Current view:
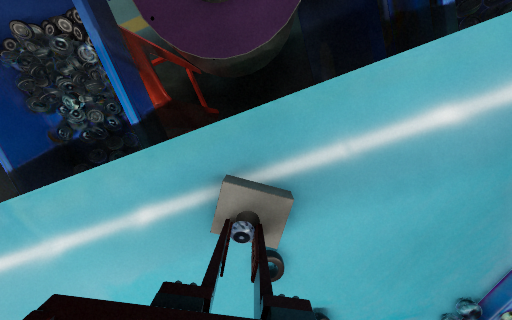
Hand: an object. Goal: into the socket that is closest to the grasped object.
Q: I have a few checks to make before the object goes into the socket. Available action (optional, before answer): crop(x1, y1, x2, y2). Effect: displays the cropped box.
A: crop(180, 190, 280, 290)
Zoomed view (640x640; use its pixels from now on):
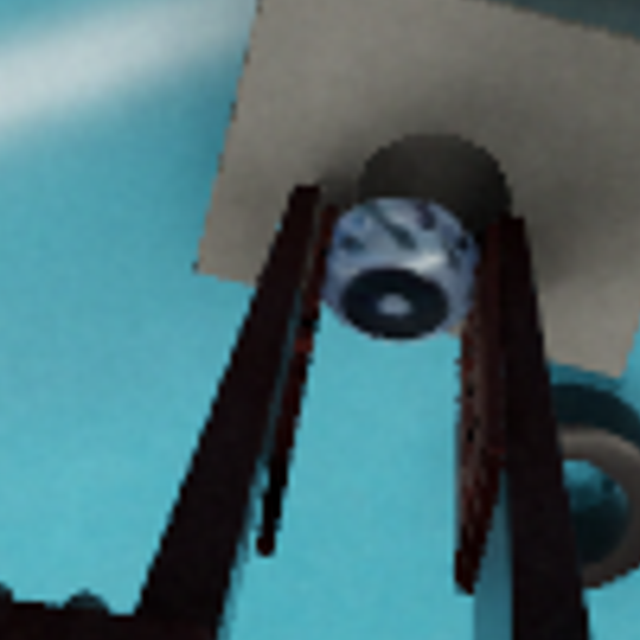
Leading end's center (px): (403, 237)
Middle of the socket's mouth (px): (433, 202)
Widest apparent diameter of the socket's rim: 155 px
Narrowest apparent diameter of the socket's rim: 138 px
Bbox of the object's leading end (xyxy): [338, 190, 468, 281]
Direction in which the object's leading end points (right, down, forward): [0.04, -0.48, 0.87]
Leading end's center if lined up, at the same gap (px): (431, 218)
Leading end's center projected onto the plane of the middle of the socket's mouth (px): (406, 221)
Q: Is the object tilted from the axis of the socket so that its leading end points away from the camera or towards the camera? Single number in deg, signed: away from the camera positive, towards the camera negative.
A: -16.1
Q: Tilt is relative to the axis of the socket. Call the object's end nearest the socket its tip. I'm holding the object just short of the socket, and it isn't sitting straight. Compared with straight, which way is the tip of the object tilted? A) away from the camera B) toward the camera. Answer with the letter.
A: B
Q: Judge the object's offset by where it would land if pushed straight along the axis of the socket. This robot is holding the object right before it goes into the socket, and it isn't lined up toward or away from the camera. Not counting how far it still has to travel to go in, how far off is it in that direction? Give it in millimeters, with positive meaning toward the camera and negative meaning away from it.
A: -4 mm
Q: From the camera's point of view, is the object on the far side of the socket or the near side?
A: The far side
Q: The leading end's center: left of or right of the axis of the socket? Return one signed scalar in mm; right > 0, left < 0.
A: -4
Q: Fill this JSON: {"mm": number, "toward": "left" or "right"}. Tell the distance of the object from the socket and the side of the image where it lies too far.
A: {"mm": 4, "toward": "left"}
